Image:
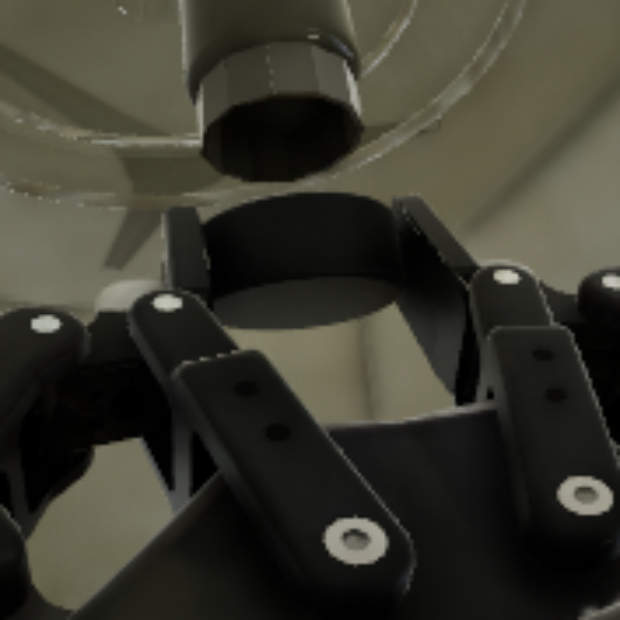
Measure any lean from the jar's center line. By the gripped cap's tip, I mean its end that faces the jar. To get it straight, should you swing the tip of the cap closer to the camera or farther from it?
farther

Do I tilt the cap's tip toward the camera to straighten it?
No.
